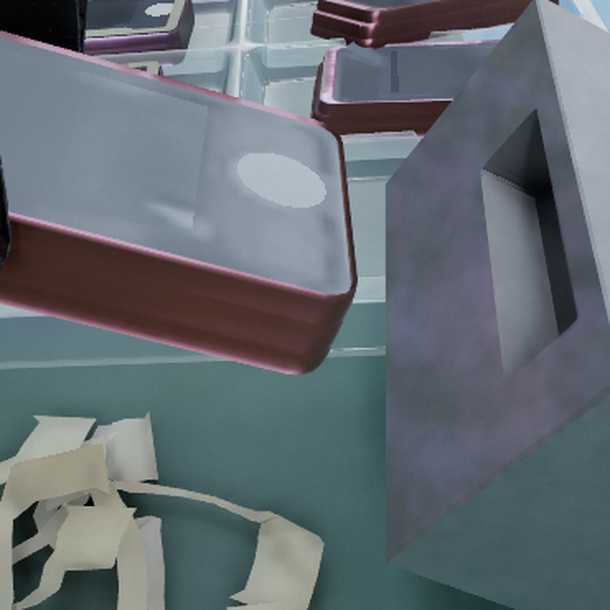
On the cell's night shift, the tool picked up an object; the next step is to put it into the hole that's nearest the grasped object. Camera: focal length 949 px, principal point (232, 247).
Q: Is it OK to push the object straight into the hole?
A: Not yet. Swing the object's rear end 9 degrees toward the top of the picture and 4 degrees nearer to the camera, pivoting on its leading end. Twist it 9 degrees clockwise, as seen from its rear end. Move the object 14.4 mm toward the top of the picture and 3.0 mm nearer to the camera. Then push it straight in.
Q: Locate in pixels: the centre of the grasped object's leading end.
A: (335, 243)
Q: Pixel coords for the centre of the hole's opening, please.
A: (521, 233)
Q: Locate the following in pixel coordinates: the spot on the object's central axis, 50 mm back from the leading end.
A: (42, 165)
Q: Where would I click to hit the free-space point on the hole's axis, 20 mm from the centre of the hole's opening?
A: (421, 187)
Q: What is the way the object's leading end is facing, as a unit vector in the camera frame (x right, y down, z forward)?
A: [0.96, 0.25, 0.13]
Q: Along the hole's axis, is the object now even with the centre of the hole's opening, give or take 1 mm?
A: no
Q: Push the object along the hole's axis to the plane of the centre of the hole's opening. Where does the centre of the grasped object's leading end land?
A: (478, 305)
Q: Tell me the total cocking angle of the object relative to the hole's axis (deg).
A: 10 degrees
